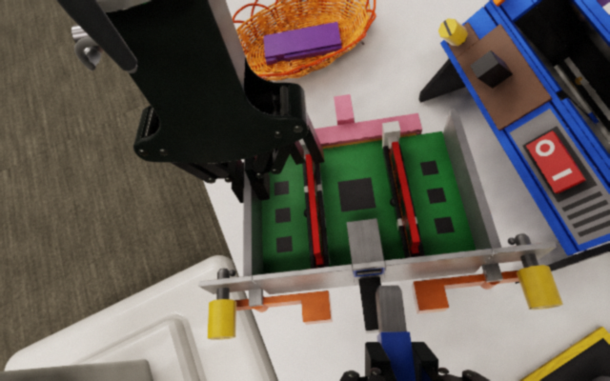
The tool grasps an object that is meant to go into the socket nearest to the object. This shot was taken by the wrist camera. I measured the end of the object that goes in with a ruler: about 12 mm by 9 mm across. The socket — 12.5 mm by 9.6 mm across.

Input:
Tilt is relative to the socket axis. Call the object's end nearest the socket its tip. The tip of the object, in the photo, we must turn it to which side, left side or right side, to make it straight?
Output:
left
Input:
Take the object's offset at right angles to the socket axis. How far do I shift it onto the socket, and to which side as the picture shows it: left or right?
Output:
8.4 mm to the left
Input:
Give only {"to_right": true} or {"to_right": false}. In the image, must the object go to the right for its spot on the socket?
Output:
{"to_right": false}
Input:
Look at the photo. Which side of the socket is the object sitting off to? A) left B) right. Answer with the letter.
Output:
B
